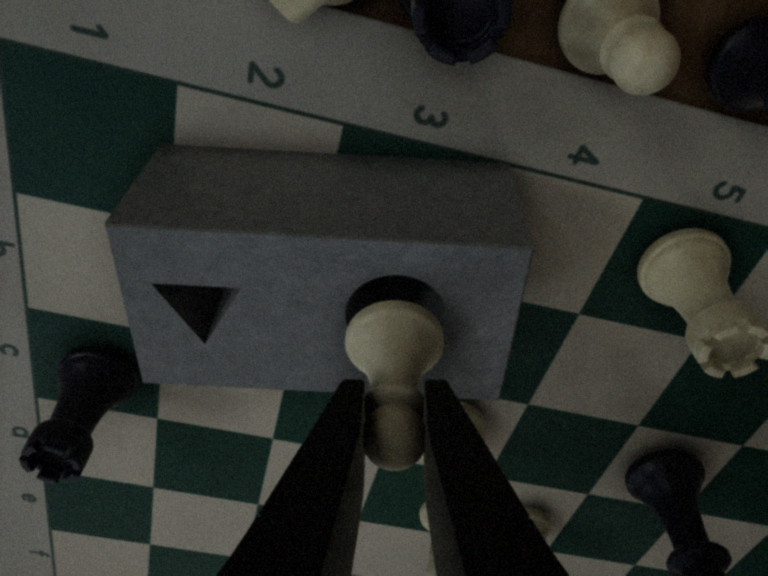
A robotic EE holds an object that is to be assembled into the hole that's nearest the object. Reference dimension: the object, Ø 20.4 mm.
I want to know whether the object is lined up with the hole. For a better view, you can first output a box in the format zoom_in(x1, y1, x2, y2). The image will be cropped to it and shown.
zoom_in(240, 170, 580, 510)
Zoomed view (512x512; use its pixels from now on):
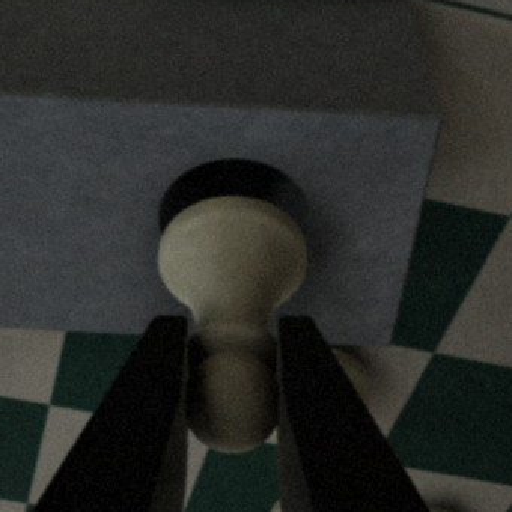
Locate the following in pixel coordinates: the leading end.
(232, 248)
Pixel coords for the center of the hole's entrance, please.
(234, 220)
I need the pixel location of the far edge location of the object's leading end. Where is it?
(232, 300)
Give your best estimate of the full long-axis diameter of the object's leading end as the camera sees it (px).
146 px
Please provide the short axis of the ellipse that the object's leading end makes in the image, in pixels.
107 px
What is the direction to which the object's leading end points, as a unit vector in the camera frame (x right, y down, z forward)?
[0.01, -0.62, 0.78]
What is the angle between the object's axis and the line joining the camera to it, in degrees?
42.5°
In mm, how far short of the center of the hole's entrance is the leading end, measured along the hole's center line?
3 mm
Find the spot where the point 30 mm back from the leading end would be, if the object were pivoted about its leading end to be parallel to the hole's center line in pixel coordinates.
(231, 420)
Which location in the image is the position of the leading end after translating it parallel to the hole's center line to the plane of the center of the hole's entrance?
(232, 234)
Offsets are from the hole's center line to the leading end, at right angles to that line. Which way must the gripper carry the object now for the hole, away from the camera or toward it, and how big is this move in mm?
Toward the camera, 3 mm.
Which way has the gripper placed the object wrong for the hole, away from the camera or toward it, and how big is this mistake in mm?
Away from the camera, 3 mm.
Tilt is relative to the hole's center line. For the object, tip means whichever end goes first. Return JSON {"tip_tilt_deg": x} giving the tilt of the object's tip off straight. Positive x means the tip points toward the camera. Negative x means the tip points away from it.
{"tip_tilt_deg": 1.6}
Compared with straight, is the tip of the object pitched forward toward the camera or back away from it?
The tip is pitched forward toward the camera.
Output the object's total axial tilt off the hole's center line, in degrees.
1.6°
